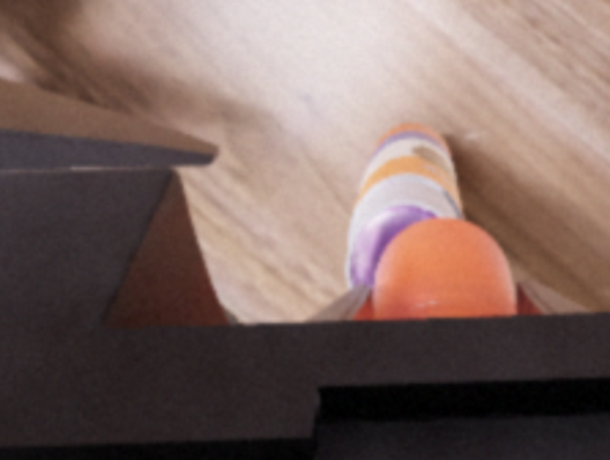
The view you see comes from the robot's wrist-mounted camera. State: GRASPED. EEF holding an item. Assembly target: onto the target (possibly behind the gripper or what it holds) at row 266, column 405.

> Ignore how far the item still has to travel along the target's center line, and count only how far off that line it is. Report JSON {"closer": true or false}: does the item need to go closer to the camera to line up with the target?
{"closer": true}

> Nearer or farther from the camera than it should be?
farther

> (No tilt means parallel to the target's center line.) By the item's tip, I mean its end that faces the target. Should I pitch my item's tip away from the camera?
Yes.

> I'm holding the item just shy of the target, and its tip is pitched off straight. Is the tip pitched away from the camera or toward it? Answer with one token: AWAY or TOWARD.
TOWARD

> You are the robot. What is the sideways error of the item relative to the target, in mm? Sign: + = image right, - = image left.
+7 mm
